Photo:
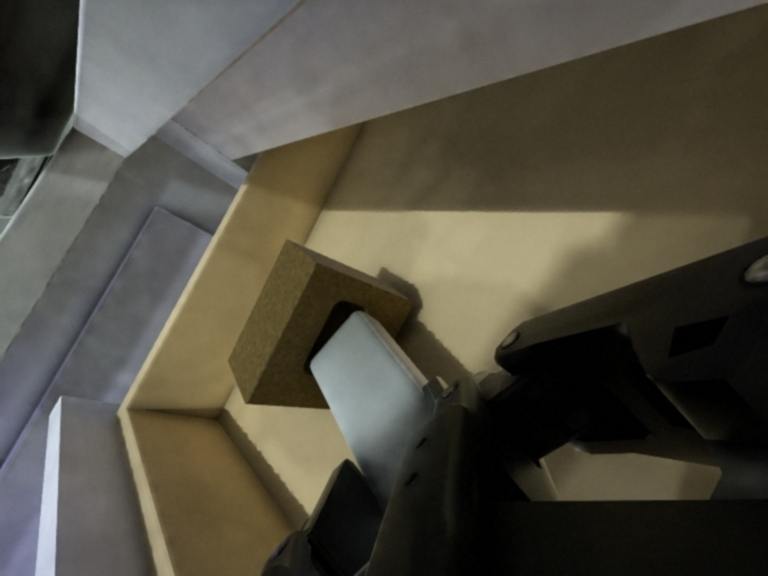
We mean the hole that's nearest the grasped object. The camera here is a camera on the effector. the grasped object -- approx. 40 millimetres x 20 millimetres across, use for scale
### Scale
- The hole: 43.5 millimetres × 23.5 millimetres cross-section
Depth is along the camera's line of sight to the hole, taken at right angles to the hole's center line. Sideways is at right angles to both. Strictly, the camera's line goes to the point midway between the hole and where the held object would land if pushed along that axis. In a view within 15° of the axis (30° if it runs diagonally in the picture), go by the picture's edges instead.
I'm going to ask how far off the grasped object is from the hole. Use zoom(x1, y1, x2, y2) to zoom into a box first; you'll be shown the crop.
zoom(260, 300, 470, 510)
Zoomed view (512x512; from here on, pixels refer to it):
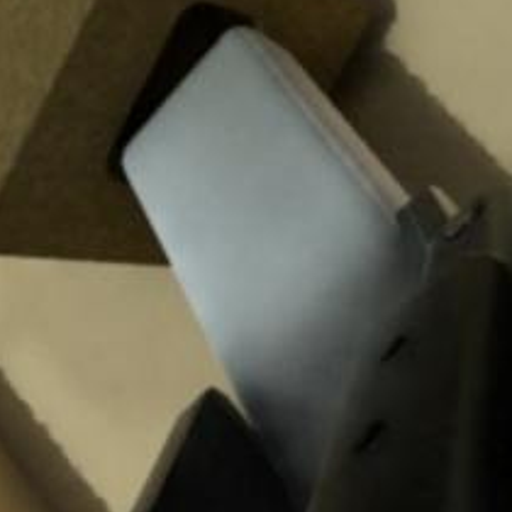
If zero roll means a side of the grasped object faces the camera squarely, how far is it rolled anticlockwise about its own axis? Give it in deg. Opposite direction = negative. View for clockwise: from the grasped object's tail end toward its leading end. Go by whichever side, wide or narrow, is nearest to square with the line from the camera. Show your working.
Across its leading end, its midline runs from [144, 162] to [257, 33]
Square to the camera, that would run from [125, 149] to [272, 50]
So it's rolled about 22° anticlockwise
Answer: 22
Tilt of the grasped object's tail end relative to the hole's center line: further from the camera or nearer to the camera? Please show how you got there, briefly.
If it were straight, the grasped object would be seen about 42° from end-on
It's seen about 46° from end-on
Its tail end leans 46 - 42 = 4° further from the camera, so its leading end points nearer to the camera
Answer: further
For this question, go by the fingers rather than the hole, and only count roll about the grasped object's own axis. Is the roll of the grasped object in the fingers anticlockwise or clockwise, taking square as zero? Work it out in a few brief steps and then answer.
Across its leading end, its midline runs from [144, 162] to [257, 33]
Square in the fingers, that would run from [136, 158] to [264, 39]
So it's rolled about 9° anticlockwise
Answer: anticlockwise
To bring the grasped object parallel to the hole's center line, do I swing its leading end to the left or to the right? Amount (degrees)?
left, 7 degrees
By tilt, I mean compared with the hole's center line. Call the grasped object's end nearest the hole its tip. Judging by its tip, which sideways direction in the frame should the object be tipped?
Left
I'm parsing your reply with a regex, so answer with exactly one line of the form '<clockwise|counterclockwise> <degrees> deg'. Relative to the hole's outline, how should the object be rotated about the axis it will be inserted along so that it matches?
counterclockwise 11 deg
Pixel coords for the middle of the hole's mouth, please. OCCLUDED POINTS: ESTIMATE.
[186, 98]
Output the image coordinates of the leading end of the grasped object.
[200, 98]
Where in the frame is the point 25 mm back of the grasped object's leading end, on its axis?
[252, 178]
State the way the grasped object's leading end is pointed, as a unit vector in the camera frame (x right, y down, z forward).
[-0.49, -0.50, 0.72]
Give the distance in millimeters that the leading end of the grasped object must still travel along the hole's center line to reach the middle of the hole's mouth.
2.5 mm
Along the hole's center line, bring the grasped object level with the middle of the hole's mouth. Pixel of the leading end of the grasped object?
[195, 93]
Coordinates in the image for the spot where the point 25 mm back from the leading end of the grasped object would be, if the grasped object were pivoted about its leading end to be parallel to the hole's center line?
[261, 162]
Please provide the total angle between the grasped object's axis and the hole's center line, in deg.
8 degrees
